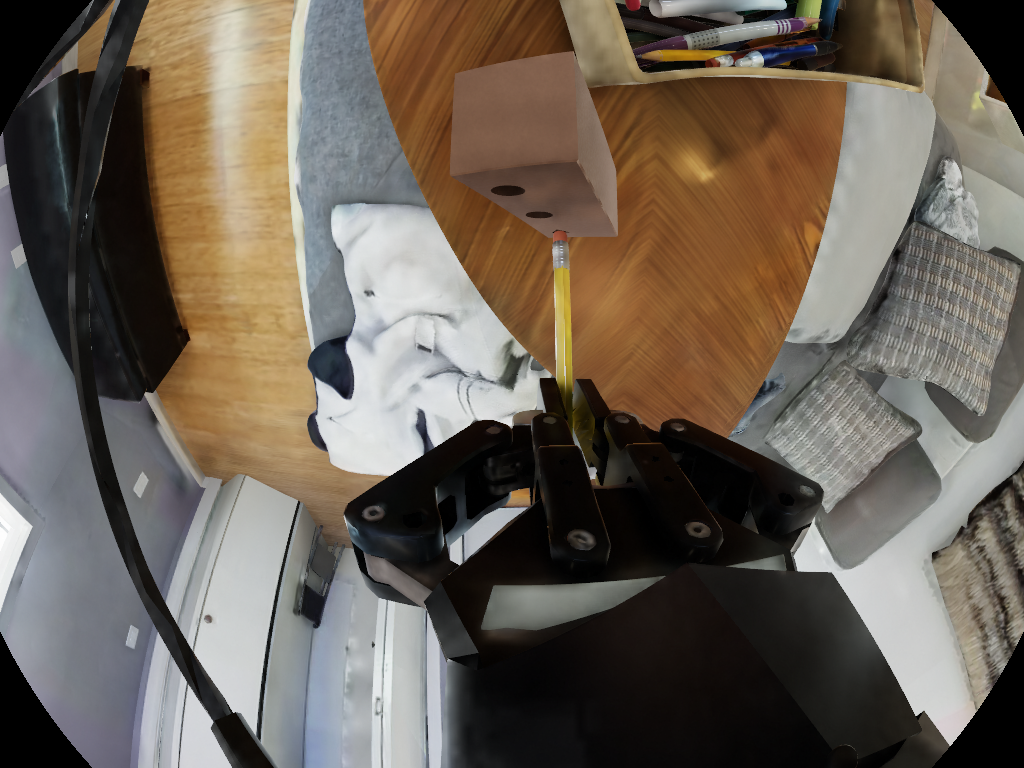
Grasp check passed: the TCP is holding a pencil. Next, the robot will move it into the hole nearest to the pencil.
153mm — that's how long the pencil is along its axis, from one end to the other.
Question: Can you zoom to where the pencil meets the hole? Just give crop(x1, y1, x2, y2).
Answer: crop(520, 180, 640, 300)
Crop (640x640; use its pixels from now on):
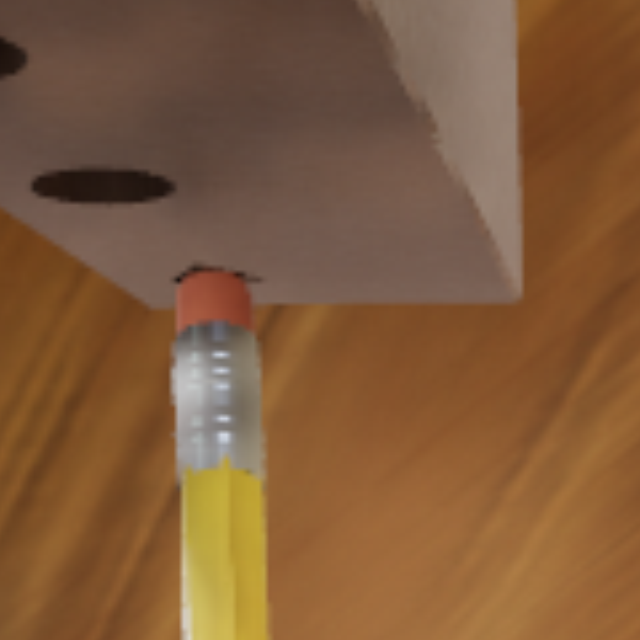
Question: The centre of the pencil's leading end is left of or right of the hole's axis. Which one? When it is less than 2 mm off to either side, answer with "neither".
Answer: right
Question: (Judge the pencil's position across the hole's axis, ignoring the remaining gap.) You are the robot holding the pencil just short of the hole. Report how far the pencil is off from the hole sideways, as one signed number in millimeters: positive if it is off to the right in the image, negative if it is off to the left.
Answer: +9.5 mm
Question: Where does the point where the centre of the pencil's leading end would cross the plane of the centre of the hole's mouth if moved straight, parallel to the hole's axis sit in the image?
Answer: (212,186)
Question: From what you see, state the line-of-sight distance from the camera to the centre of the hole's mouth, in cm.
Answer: 18.7 cm
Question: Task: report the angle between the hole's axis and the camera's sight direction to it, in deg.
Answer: 76
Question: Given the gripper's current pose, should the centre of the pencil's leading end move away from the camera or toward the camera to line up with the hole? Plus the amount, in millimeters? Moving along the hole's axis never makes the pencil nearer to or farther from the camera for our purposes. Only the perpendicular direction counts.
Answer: 0.5 mm away
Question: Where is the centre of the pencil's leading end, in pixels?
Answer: (213,284)
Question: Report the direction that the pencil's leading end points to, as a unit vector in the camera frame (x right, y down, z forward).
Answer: [0.01, -1.00, 0.09]
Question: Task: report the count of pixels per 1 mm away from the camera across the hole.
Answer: 2.7
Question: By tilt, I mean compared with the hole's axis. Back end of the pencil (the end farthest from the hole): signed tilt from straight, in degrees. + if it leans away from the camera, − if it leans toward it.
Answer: -16°
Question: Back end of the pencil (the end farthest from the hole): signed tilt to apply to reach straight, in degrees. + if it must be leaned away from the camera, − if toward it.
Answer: 16°
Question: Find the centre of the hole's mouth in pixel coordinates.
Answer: (102,187)
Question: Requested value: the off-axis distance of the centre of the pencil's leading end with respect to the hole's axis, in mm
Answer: 9.5
